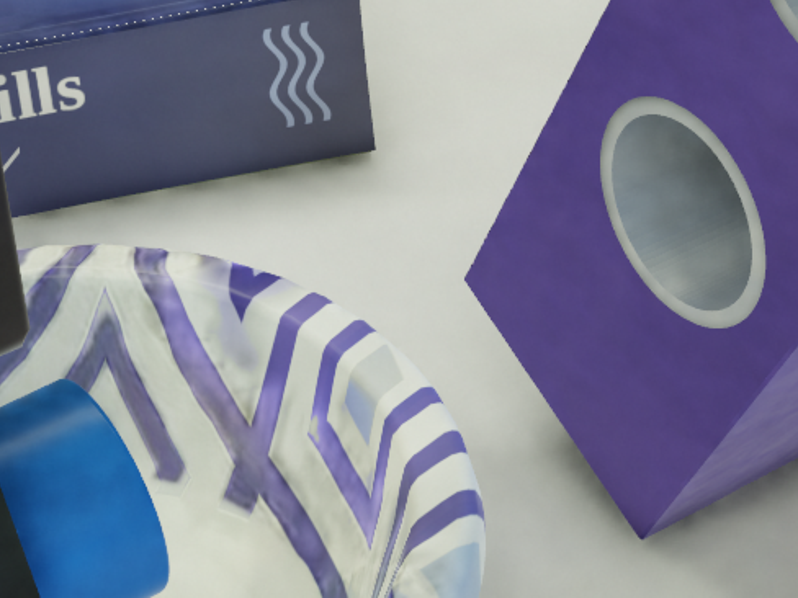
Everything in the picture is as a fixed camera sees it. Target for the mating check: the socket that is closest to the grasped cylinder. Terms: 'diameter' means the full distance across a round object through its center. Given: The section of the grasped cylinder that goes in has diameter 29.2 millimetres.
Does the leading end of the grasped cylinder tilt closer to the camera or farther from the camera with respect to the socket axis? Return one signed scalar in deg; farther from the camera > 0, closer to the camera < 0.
-4
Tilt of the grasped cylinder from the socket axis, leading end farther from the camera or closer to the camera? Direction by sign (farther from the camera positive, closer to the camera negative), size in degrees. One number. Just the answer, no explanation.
-4
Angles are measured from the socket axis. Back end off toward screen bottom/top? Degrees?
Toward screen bottom, 3°
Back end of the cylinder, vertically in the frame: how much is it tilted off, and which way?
3°, down
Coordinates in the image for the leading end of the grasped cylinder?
(112,483)
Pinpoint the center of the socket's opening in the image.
(679,213)
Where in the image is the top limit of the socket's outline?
(635,118)
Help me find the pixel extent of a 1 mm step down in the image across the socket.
7.0
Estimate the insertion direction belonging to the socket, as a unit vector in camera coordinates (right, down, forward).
[0.83, -0.32, 0.45]
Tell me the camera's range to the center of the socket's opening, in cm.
31.6 cm
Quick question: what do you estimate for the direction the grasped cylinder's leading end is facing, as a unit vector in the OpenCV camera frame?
[0.84, -0.38, 0.40]
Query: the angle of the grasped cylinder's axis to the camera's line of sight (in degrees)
76
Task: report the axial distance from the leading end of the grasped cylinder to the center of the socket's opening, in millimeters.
93.0
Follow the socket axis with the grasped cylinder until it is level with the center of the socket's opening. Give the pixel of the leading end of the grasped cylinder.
(684,226)
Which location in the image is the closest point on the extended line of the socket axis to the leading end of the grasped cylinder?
(106,468)
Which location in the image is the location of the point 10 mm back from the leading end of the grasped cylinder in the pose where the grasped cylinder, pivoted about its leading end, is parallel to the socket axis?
(40,516)
